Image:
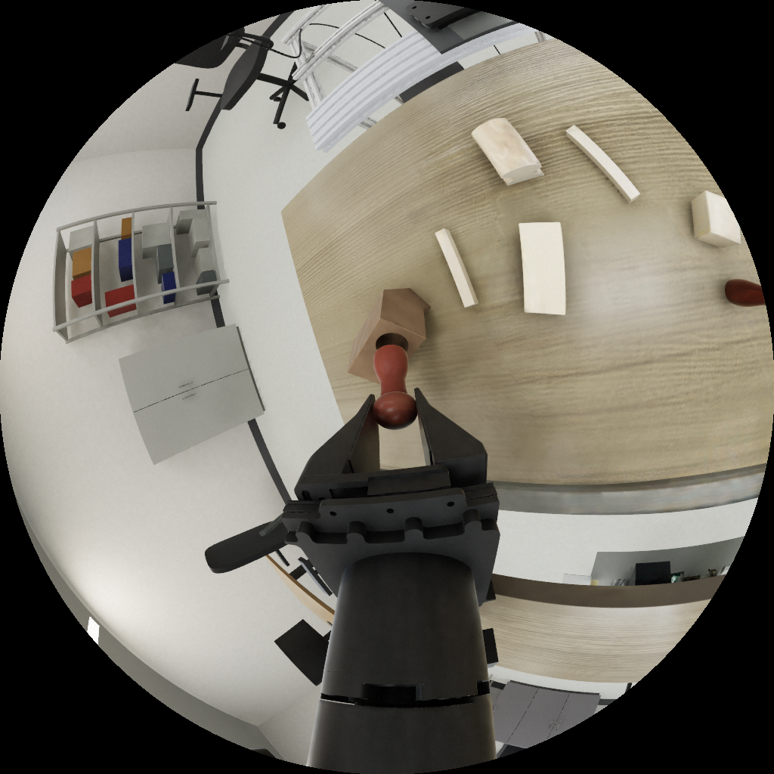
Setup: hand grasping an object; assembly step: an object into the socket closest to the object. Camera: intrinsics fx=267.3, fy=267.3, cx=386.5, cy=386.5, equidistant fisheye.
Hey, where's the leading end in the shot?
[390, 356]
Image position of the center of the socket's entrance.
[392, 345]
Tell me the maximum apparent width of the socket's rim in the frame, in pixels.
33 px
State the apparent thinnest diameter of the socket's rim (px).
25 px
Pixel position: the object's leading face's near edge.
[391, 343]
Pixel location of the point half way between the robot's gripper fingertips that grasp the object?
[397, 399]
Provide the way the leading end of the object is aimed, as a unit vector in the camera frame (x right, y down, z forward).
[-0.06, -0.77, 0.63]
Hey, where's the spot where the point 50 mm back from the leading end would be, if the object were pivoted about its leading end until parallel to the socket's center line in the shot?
[386, 414]
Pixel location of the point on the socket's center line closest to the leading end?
[391, 360]
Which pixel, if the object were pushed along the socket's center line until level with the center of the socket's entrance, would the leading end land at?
[391, 342]
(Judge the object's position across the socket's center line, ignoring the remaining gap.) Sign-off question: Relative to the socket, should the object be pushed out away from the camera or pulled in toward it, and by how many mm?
Out away from the camera, 3.6 mm
